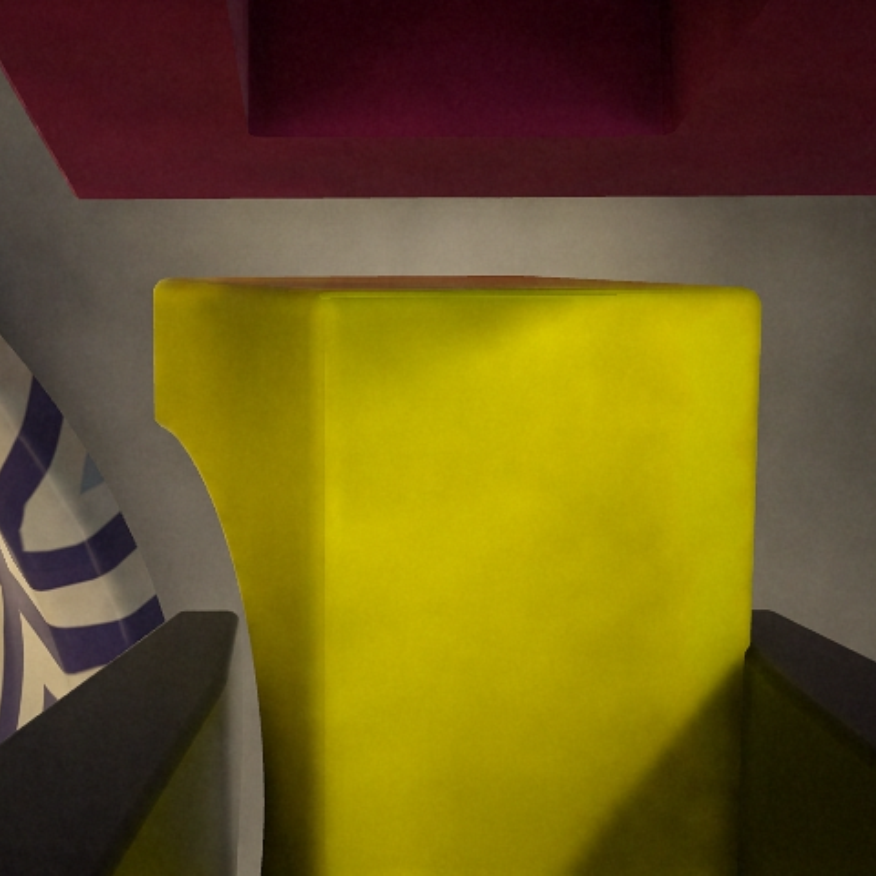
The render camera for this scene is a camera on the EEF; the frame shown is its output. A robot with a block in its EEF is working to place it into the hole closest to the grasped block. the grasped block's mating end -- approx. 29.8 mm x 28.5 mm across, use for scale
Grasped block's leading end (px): x=439, y=281
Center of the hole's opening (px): x=480, y=66
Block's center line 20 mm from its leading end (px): x=434, y=589
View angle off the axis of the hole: 71°
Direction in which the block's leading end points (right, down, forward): [0.01, -0.99, -0.13]
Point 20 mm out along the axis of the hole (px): x=486, y=374
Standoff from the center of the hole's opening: 13.9 mm
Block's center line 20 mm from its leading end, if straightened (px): x=444, y=597
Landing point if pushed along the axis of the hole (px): x=436, y=69
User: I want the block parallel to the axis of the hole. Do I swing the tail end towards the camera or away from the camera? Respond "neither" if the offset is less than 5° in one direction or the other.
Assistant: Towards
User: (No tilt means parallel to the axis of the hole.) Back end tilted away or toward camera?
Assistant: away
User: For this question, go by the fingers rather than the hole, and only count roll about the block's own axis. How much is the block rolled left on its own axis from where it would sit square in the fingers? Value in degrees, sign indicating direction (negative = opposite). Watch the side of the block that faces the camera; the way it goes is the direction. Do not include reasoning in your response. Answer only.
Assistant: -24
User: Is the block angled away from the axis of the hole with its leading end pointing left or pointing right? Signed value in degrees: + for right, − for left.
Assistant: +2
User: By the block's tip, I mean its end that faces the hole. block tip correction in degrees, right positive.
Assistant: -2
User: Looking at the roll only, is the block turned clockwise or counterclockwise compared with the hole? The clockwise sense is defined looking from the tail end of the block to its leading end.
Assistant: Clockwise
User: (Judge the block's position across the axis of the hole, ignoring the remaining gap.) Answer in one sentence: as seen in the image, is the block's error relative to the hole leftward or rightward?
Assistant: Its error is leftward.
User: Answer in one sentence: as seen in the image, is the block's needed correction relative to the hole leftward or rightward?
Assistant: Its needed correction is rightward.
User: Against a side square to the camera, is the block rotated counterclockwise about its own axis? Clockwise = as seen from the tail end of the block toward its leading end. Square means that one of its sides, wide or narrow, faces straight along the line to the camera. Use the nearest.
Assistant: No
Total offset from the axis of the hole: 2.8 mm
